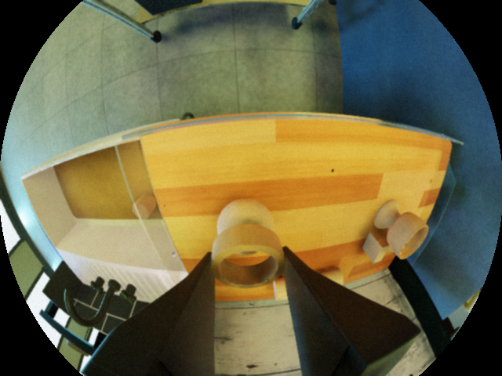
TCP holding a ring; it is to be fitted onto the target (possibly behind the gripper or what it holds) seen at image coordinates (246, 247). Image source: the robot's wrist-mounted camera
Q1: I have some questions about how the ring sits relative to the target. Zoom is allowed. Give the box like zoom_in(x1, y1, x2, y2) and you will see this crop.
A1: zoom_in(180, 180, 290, 290)
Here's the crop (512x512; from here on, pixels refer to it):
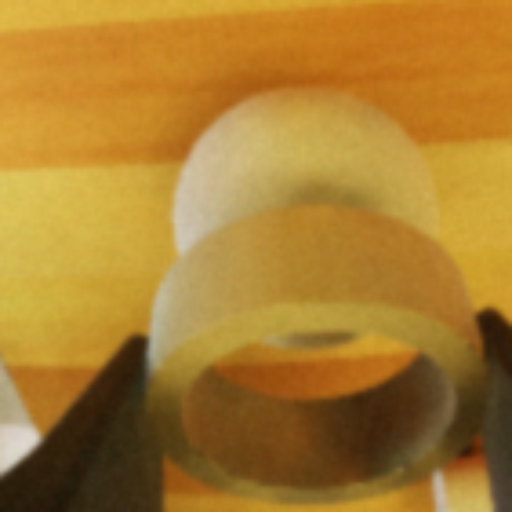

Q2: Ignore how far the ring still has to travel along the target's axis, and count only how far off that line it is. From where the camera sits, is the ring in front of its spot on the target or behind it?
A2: in front

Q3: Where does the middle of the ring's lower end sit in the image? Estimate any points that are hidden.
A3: (312, 325)

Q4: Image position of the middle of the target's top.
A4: (311, 312)

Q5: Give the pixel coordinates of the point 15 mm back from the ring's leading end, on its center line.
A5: (319, 418)

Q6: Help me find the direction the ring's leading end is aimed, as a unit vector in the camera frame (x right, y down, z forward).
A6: [-0.07, -0.46, 0.89]

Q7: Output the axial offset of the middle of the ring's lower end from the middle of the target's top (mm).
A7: 4.4 mm

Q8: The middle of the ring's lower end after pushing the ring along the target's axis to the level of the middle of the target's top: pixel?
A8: (311, 302)

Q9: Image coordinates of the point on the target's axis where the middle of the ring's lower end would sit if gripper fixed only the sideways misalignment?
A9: (312, 336)

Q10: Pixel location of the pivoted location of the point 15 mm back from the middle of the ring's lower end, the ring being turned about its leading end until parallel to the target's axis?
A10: (317, 417)
